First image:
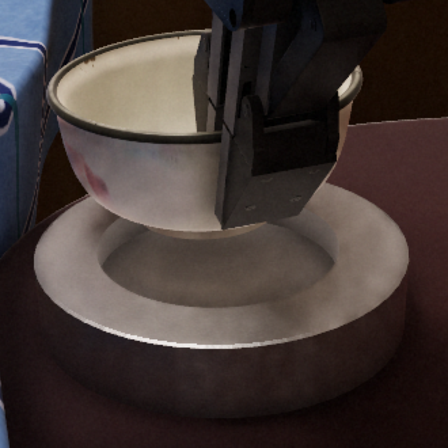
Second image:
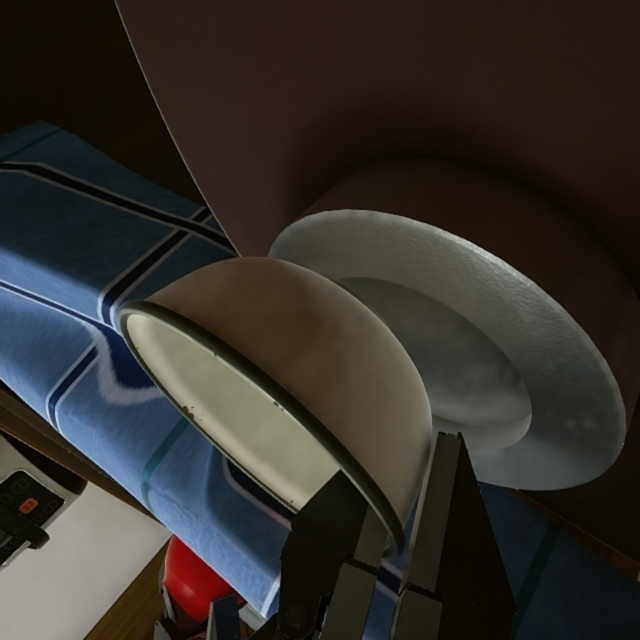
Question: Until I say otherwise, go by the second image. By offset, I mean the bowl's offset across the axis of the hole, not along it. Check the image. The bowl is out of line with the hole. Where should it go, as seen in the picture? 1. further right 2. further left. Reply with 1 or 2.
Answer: 1
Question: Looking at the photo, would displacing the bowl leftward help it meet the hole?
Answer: No
